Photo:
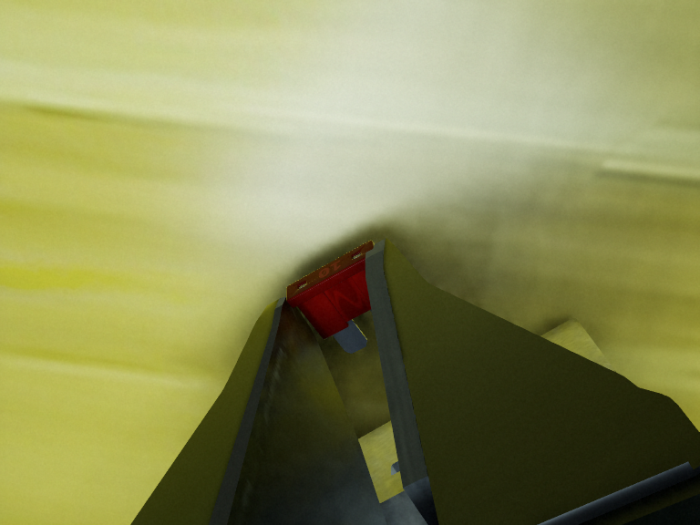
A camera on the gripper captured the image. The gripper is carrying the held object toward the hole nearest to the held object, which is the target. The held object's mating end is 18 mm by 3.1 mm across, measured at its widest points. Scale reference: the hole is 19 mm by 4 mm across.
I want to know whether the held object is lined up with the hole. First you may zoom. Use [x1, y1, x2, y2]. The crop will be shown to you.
[220, 195, 550, 525]
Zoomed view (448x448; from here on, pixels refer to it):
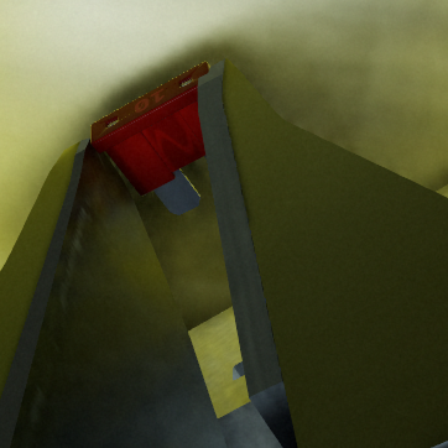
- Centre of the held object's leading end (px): [216, 195]
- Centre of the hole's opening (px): [286, 344]
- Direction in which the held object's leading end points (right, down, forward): [0.51, 0.72, 0.47]
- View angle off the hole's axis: 63.3 deg
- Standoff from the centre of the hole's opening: 23 mm
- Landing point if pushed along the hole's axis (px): [299, 315]
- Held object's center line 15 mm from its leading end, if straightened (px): [159, 114]
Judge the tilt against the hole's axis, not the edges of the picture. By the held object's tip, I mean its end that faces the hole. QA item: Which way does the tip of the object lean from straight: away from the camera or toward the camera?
The tip leans 18.0° away from the camera.
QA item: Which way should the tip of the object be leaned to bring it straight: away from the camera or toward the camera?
The tip should be leaned 18.0° toward the camera.
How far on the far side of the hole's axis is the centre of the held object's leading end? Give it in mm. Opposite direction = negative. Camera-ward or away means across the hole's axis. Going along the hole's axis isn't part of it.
5
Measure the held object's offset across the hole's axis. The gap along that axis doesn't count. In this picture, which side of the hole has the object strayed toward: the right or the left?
It has strayed toward the right.
